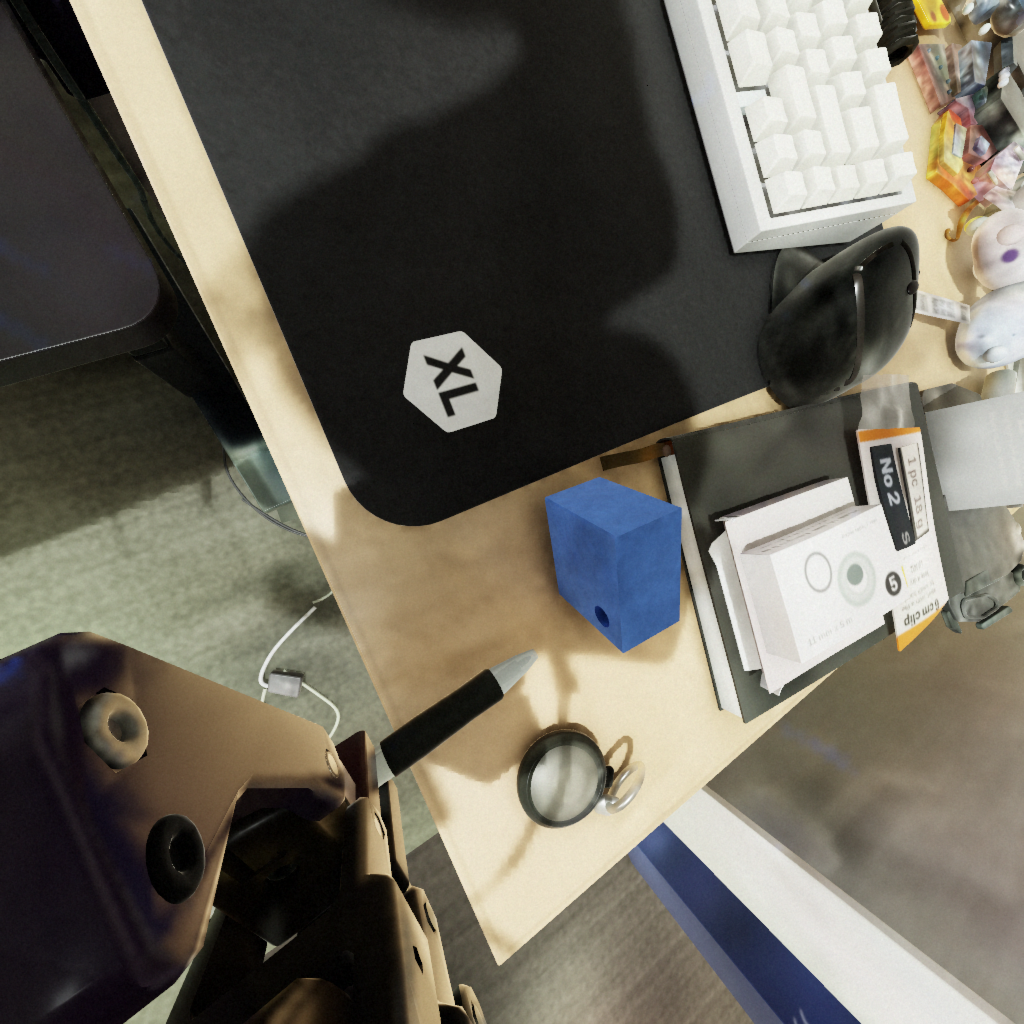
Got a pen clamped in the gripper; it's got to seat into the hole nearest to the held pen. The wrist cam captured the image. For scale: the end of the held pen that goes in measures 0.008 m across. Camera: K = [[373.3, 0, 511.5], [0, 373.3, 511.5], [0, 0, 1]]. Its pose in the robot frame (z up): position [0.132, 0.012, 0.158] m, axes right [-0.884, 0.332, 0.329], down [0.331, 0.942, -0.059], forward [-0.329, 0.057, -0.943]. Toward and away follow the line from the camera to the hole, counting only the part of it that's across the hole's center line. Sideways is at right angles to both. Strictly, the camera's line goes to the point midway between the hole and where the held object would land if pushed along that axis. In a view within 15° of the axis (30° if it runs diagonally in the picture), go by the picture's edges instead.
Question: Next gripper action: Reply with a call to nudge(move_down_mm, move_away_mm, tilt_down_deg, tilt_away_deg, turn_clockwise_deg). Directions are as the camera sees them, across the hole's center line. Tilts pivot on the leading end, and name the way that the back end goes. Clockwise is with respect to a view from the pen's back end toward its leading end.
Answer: nudge(-0.5, -1.5, -7, 1, 0)
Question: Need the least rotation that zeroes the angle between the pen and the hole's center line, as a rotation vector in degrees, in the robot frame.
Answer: [0, 4, -6]
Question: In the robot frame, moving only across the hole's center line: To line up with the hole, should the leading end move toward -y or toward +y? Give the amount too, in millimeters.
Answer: 1.1 mm -y
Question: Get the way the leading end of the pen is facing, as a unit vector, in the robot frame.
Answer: [-0.99, -0.11, -0.07]
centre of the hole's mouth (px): [601, 616]
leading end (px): [535, 653]
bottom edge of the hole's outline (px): [607, 627]
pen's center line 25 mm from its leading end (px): [475, 696]
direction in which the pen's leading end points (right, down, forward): [0.82, -0.43, 0.39]
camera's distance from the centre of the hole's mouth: 15.1 cm
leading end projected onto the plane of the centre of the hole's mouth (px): [601, 618]
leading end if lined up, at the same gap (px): [535, 651]
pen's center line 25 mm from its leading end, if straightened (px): [470, 687]
